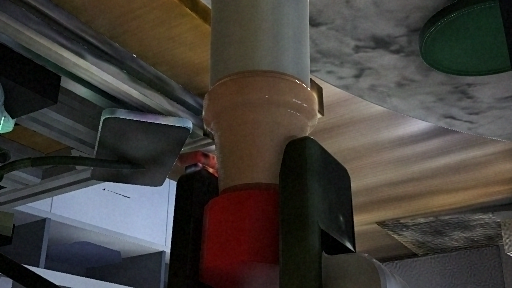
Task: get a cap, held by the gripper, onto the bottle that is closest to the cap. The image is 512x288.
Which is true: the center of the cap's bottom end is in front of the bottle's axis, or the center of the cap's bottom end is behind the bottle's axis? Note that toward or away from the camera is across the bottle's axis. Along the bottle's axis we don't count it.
Behind

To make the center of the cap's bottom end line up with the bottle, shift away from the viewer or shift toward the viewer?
Toward

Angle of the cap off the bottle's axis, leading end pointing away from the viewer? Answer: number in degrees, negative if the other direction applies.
7

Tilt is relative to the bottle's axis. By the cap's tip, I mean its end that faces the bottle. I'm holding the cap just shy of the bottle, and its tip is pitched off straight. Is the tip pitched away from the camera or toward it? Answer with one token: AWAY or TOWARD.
AWAY

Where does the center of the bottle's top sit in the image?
(259, 196)

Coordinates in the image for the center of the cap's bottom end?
(257, 213)

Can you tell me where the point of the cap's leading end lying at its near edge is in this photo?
(258, 189)

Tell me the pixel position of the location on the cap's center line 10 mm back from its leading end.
(256, 256)

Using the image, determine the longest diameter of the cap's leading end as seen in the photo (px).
108 px

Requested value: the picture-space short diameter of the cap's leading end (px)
43 px

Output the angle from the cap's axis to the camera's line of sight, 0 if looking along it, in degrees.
66°

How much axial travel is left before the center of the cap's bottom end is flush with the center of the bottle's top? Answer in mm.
2.7 mm

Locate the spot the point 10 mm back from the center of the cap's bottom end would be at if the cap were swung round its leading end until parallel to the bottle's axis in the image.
(257, 258)

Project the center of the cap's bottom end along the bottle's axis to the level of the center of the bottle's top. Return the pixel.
(257, 201)
